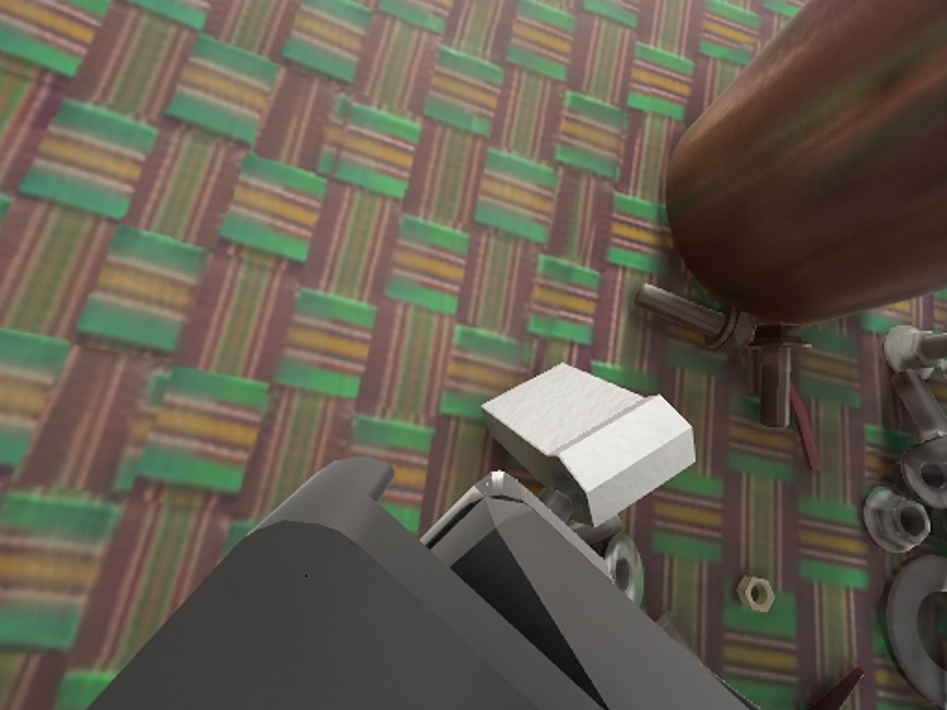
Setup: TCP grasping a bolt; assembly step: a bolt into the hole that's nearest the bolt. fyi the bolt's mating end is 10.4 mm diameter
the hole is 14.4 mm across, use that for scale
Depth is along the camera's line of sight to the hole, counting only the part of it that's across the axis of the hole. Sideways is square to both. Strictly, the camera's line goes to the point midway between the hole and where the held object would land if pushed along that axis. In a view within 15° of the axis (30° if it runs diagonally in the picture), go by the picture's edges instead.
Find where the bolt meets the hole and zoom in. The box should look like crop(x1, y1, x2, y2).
crop(440, 370, 630, 560)
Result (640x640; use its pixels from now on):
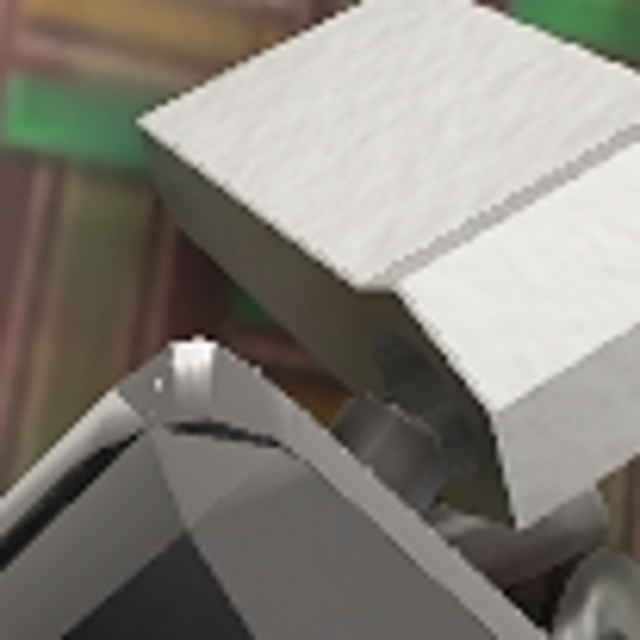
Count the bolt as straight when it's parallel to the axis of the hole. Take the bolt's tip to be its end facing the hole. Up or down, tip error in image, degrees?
Up 21°
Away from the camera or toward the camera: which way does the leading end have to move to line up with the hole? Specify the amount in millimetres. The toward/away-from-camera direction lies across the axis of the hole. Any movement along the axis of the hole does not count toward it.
Toward, 1.5 mm
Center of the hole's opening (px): [423, 403]
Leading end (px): [403, 428]
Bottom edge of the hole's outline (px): [471, 480]
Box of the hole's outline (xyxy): [373, 327, 477, 479]
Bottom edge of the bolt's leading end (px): [453, 468]
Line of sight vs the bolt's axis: 71°
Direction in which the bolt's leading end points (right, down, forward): [0.61, -0.66, 0.43]
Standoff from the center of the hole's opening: 2.2 mm
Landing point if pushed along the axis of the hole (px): [424, 415]
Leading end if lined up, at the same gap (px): [402, 415]
